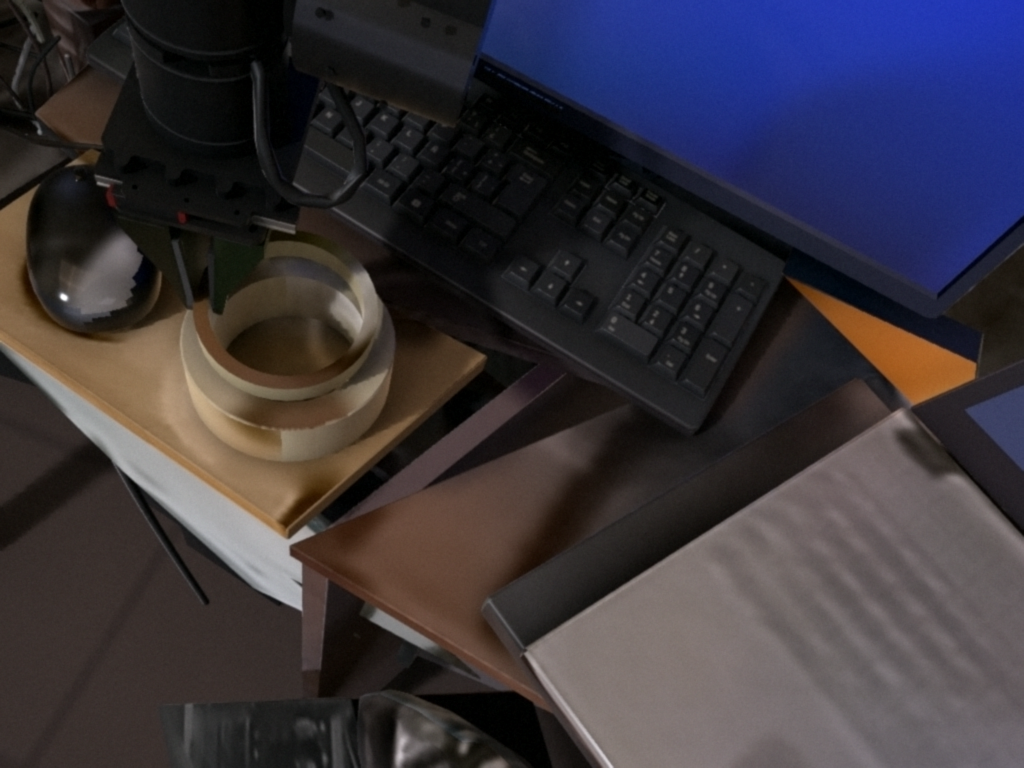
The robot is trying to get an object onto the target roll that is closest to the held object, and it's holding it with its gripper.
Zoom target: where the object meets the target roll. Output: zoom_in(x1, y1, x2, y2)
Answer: zoom_in(100, 180, 450, 530)
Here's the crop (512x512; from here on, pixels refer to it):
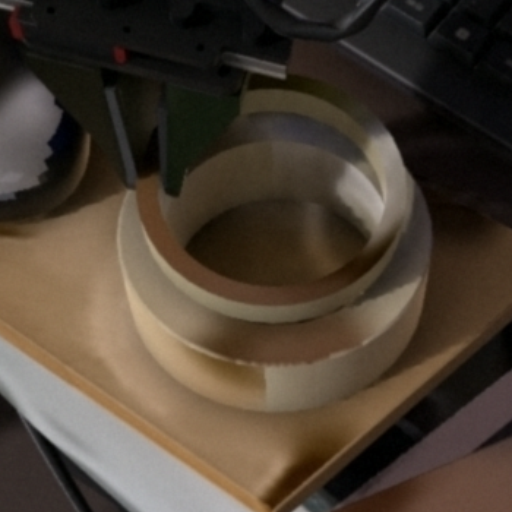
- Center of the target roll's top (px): (279, 229)
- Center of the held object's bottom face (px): (275, 204)
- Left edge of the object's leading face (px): (140, 205)
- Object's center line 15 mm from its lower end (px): (274, 184)
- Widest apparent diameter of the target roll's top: 316 px
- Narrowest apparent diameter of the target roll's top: 258 px
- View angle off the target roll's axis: 32°
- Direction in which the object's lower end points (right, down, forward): [-0.21, 0.38, 0.90]
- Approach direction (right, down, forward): [-0.21, 0.49, 0.85]
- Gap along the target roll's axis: 7.9 mm
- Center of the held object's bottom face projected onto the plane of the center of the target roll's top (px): (275, 216)
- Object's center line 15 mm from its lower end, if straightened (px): (274, 180)
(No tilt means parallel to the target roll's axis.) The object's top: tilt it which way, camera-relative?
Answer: Away from the camera.
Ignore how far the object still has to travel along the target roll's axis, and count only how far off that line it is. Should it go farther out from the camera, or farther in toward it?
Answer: Farther in toward the camera, 5.5 mm.
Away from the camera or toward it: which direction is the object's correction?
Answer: Toward the camera.
